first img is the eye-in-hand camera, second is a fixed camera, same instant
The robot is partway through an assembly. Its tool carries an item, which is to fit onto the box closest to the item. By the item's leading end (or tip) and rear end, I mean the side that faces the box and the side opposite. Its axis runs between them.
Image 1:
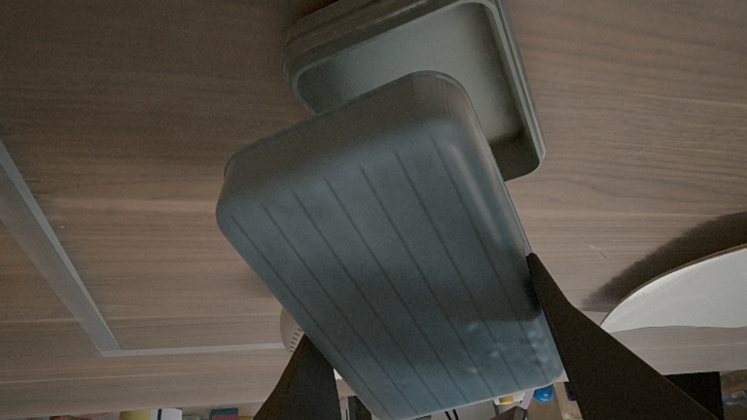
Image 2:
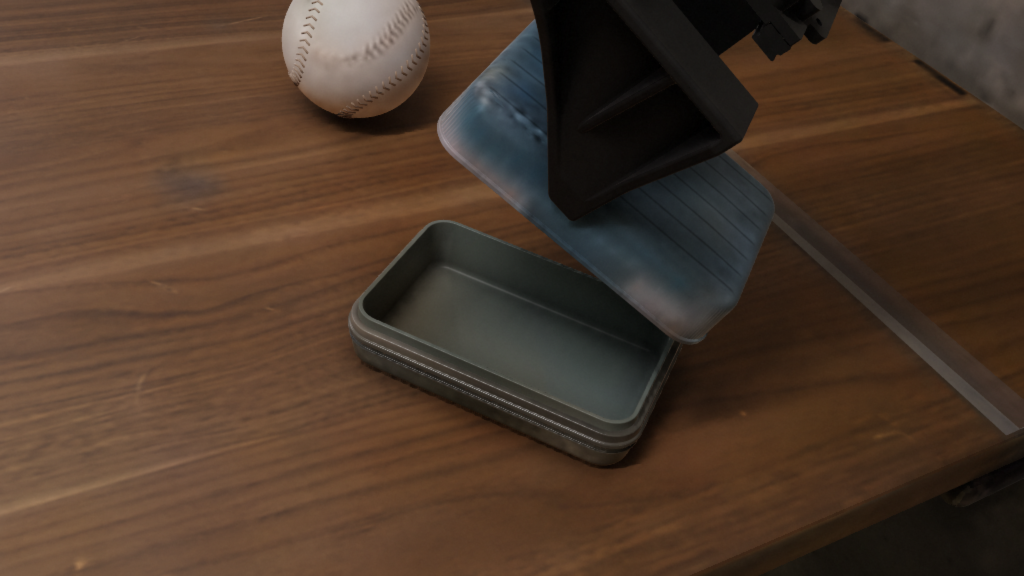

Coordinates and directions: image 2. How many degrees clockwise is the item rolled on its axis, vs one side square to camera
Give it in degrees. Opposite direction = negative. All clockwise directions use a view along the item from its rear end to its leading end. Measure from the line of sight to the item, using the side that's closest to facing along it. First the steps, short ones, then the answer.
Across its leading end, its midline runs from (474, 81) to (724, 291)
Square to the camera, that would run from (482, 74) to (718, 301)
So it's rolled about 6° counterclockwise
So: -6

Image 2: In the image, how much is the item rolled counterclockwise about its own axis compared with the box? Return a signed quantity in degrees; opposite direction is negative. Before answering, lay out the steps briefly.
Across its leading end, its midline runs from (474, 81) to (724, 291)
Matched to the box, that would run from (475, 80) to (723, 292)
So it's rolled about 1° counterclockwise
So: 1

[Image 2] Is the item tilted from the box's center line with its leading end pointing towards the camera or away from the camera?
Away

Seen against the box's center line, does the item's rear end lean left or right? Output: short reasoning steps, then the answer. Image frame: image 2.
Leading end at (600, 188)
10 mm back along its center line: (616, 171)
If it were straight, that would be at (606, 165)
The difference has a component of 11.0 px right
At about 2.81 px/mm, that's 11.0 / 2.81 = 3.9 mm
Its rear end leans asin(3.9 / 10) = 23° that way, so its leading end points left
So: Right

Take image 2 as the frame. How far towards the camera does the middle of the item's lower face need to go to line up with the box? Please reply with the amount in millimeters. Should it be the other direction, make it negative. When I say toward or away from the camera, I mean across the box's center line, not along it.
11.6

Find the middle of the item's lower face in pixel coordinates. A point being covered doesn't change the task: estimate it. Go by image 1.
(406, 256)

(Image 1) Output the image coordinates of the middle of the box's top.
(434, 131)

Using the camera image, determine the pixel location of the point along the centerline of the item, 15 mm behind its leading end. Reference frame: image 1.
(407, 288)

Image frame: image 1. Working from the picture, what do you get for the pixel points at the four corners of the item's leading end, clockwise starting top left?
(207, 161), (452, 54), (565, 332), (378, 382)

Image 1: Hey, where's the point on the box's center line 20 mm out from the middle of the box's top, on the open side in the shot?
(443, 172)

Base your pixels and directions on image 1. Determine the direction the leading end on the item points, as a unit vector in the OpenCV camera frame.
[0.03, -0.60, 0.80]

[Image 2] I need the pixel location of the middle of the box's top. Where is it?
(523, 311)

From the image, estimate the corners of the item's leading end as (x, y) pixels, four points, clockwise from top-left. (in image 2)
(517, 36), (749, 233), (694, 358), (423, 133)

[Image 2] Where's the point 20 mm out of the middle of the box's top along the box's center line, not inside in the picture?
(531, 273)

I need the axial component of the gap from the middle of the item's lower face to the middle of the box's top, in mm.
56.9

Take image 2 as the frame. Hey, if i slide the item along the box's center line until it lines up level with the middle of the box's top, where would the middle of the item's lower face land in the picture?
(571, 303)

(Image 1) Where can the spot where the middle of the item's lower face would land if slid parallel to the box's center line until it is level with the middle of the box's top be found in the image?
(385, 125)
